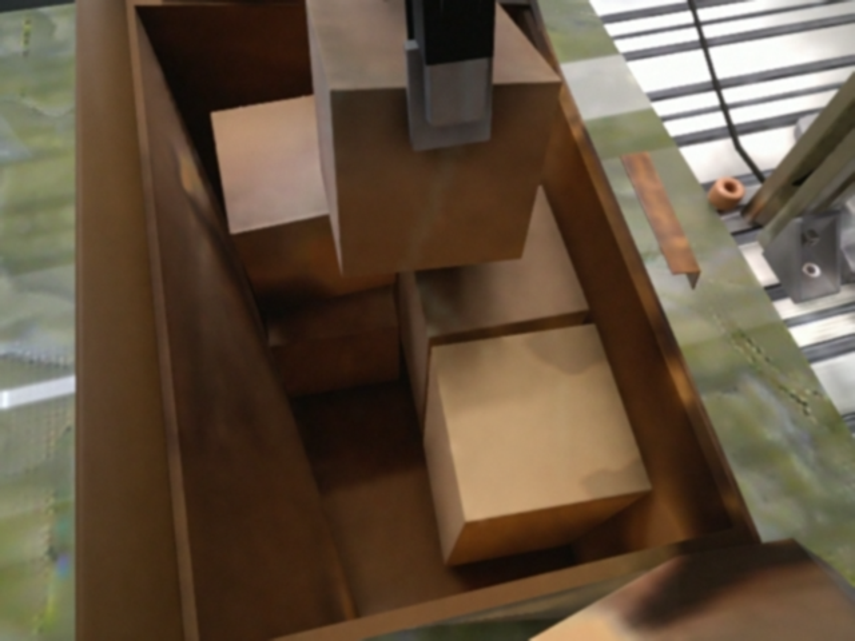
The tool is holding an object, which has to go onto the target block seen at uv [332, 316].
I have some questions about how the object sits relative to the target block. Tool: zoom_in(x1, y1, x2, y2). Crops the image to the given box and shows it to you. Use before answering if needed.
zoom_in(290, 0, 730, 440)
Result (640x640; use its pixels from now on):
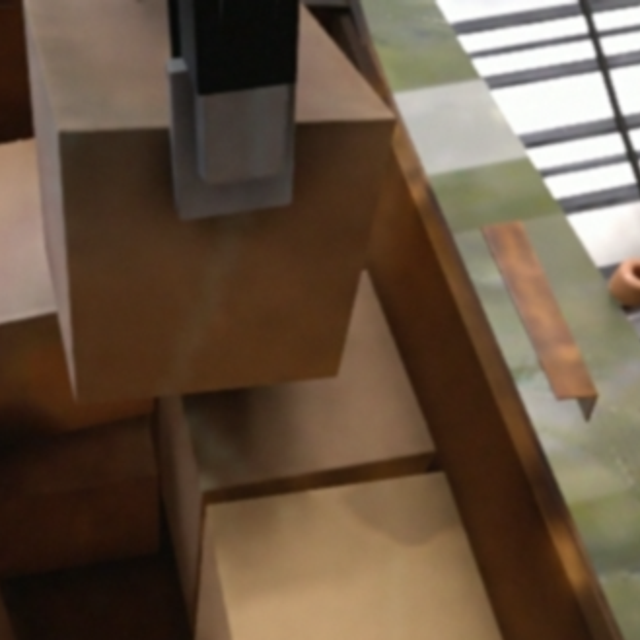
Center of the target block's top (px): (61, 461)
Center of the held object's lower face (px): (182, 309)
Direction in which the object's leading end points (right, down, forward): [-0.08, 0.69, 0.72]
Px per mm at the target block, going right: 3.5
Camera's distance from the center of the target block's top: 25.8 cm
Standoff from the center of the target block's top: 65 mm
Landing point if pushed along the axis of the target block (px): (179, 450)
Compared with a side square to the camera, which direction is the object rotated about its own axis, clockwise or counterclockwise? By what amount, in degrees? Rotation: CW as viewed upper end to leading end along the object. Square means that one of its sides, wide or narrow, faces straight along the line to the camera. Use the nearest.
Counterclockwise, 15°
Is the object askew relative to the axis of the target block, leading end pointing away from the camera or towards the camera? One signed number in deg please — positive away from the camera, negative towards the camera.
-15
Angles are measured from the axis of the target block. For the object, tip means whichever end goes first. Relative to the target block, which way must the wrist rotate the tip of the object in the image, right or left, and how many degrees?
Right, 5 degrees
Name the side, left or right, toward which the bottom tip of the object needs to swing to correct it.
right
